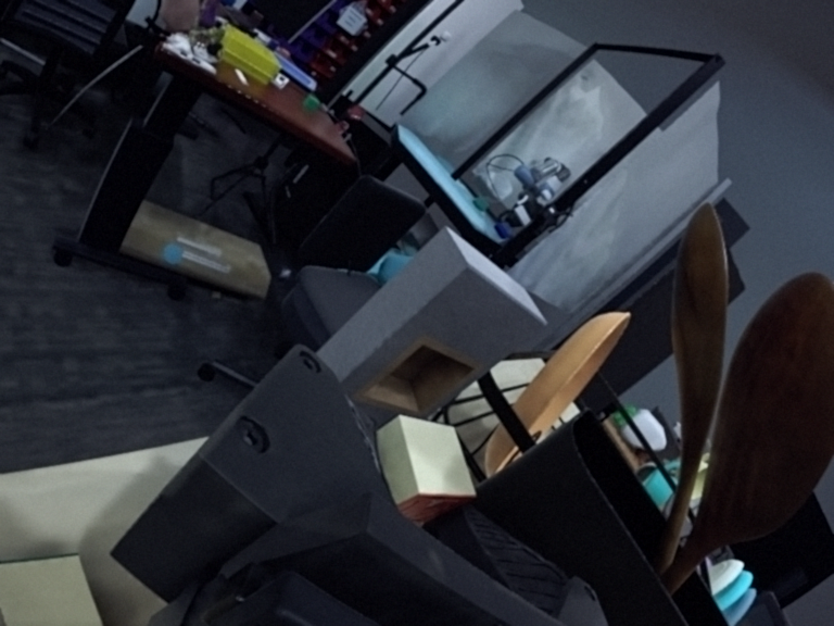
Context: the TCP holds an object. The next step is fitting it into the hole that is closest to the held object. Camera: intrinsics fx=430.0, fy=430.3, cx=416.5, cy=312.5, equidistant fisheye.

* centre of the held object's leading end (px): [401, 437]
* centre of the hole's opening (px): [420, 382]
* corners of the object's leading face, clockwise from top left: [348, 448], [398, 412], [453, 425], [403, 457]
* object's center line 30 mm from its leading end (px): [421, 511]
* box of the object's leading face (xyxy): [348, 412, 453, 457]
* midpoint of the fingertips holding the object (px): [425, 456]
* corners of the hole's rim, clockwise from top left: [363, 395], [422, 344], [475, 368], [419, 412]
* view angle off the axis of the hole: 57 deg
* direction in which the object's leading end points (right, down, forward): [-0.24, -0.73, 0.64]
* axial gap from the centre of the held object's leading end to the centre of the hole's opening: 17.7 mm
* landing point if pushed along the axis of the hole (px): [389, 399]
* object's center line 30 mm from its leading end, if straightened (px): [425, 508]

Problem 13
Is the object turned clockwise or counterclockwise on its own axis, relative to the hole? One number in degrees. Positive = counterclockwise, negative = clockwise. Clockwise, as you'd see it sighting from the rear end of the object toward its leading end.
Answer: +3

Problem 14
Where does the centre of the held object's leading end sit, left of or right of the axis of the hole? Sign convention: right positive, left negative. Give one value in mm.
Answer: -14.0

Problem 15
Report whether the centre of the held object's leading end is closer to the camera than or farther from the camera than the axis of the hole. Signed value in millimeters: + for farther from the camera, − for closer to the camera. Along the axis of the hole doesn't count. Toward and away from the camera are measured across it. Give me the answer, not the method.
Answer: +5.2

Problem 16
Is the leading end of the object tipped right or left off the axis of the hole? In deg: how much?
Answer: right, 3 deg

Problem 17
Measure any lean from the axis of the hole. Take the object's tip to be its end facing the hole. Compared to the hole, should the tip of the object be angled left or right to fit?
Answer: Left.

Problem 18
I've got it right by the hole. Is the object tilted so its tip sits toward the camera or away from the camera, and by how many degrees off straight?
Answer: Tip toward the camera, 2°
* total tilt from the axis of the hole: 4 deg
